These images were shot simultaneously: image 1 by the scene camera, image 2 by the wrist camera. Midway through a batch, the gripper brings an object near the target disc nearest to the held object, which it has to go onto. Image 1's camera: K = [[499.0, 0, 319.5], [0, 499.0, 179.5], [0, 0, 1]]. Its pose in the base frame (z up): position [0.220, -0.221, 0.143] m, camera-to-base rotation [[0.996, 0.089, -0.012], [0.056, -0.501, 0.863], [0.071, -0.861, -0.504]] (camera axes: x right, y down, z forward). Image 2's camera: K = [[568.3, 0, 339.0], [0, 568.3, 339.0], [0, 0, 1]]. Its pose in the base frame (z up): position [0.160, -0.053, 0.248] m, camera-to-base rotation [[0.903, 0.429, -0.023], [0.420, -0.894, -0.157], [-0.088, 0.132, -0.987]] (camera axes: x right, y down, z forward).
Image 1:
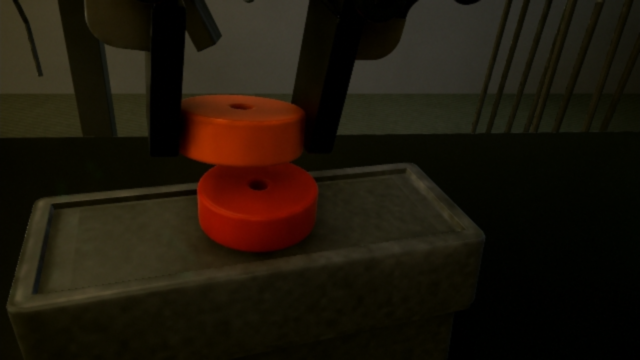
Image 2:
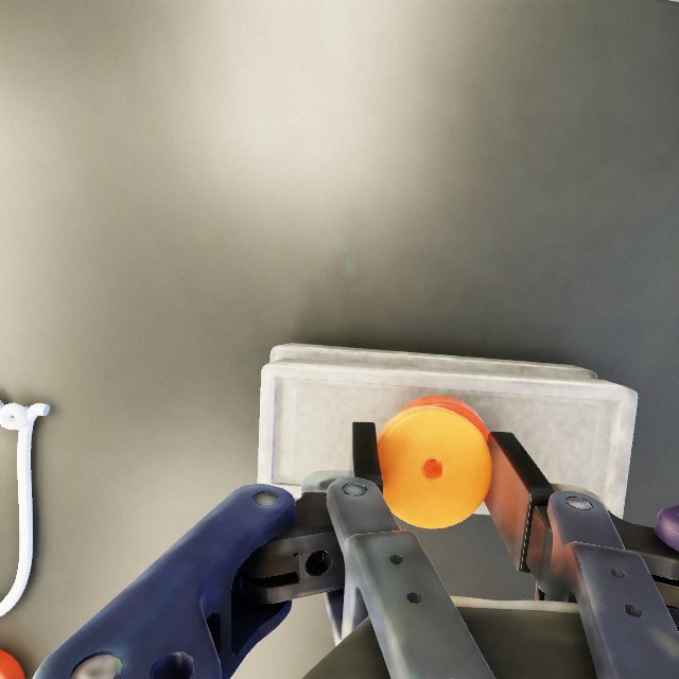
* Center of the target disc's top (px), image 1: (258,183)
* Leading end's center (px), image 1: (240,148)
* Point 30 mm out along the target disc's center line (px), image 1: (259,81)
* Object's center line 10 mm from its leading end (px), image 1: (241,112)
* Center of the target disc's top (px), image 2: (440,454)
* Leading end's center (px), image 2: (426,461)
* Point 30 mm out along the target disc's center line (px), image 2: (449,491)
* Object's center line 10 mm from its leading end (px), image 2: (432,467)
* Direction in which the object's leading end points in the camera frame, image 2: [0.00, 0.03, 1.00]
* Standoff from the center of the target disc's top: 11.0 mm
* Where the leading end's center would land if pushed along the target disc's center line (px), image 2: (424,449)
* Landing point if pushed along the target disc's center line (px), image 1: (240,183)

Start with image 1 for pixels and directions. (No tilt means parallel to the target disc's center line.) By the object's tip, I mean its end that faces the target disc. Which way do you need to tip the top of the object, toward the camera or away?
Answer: toward

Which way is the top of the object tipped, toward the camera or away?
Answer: away

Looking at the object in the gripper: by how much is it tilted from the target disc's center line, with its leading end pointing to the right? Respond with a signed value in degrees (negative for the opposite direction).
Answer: -2.5

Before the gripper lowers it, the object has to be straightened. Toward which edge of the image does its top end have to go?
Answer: Left
